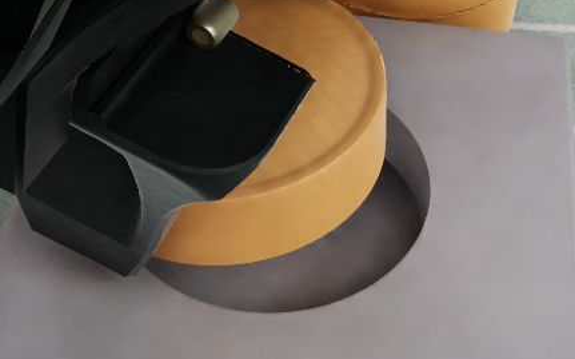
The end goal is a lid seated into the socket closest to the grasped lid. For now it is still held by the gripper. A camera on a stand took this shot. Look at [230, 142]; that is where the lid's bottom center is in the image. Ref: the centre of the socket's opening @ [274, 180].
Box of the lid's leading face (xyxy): [70, 40, 384, 265]
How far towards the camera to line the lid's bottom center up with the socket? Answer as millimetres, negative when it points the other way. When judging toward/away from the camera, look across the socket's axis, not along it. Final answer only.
6
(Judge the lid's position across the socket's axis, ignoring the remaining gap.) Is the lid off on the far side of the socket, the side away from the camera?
Yes
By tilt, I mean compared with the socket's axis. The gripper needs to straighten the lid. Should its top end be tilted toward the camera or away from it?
toward
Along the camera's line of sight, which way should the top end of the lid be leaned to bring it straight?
Toward the camera
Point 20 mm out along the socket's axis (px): [272, 111]
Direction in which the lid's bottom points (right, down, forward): [-0.03, 0.67, 0.74]
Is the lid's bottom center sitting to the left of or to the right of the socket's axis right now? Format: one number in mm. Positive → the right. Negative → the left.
-8
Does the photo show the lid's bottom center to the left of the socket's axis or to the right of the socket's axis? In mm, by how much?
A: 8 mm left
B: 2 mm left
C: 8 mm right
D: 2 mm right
A
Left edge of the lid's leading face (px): [71, 154]
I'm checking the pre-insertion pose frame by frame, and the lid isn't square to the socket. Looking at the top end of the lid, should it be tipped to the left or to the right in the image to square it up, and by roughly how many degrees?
To the right, about 3°
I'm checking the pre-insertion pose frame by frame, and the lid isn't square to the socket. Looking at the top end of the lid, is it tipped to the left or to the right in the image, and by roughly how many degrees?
To the left, about 3°
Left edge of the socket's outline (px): [112, 188]
